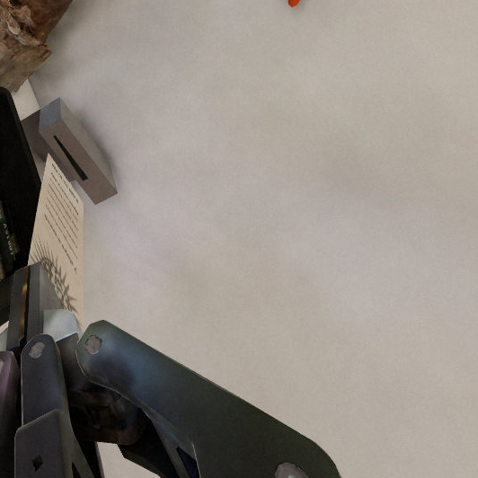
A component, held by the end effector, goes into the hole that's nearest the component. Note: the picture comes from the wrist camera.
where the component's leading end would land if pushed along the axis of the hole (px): (64, 155)
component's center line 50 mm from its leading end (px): (63, 207)
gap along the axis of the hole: 32.0 mm
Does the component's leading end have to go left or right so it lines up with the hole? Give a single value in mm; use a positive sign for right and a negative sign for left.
6.4
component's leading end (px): (65, 177)
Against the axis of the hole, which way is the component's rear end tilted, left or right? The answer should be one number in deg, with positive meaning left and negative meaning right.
3
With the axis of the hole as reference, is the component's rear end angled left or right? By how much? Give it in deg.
left, 3°
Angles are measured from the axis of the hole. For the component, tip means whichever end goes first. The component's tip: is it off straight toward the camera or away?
Away, by 15°.
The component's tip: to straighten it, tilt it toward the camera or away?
Toward, by 15°.
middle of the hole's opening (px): (71, 157)
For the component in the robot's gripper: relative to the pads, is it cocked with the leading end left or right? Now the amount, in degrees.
right, 5°
